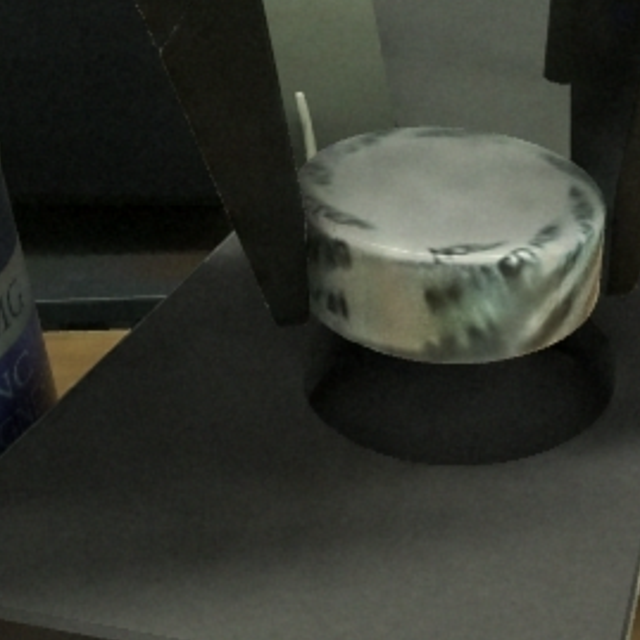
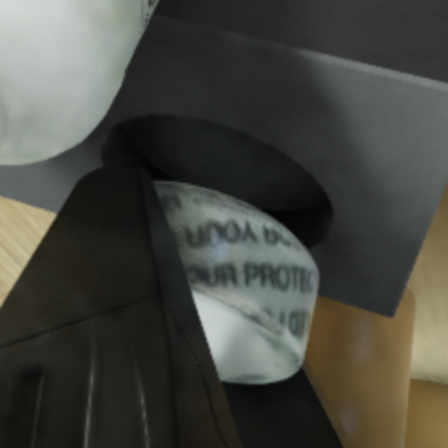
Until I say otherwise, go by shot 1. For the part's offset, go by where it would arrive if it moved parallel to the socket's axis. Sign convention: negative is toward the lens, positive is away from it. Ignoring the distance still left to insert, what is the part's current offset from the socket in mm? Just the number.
2.2
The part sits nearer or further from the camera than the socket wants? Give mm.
Further, 2.2 mm.
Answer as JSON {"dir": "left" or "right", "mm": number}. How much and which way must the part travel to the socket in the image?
{"dir": "right", "mm": 1.8}
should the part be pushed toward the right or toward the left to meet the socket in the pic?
toward the right
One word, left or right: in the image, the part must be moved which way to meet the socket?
right
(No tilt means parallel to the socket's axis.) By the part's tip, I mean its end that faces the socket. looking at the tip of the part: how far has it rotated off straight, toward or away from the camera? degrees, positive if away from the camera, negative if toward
-2°
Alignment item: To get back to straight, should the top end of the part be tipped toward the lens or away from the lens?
The top end should be tipped 2° toward the lens.
